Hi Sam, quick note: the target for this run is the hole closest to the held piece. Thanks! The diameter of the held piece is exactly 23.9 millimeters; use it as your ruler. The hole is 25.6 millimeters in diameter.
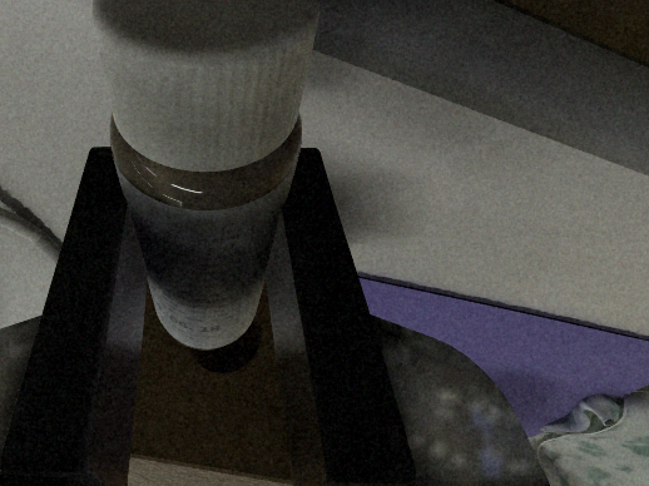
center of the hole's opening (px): (223, 332)
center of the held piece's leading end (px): (205, 296)
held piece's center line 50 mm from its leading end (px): (205, 170)
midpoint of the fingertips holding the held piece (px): (204, 186)
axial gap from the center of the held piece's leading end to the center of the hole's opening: 48 mm
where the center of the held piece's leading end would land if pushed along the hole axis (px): (241, 386)
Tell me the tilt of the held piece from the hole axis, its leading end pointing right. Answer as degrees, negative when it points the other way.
-8
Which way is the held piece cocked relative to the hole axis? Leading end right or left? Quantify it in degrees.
left, 8°
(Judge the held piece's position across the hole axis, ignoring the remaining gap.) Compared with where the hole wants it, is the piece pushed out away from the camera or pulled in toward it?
Pulled in
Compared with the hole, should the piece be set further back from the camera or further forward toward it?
Further back
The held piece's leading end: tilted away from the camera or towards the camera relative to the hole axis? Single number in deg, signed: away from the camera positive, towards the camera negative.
16
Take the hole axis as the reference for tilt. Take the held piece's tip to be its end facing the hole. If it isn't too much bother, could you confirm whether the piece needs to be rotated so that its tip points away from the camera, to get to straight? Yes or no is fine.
No
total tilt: 18°
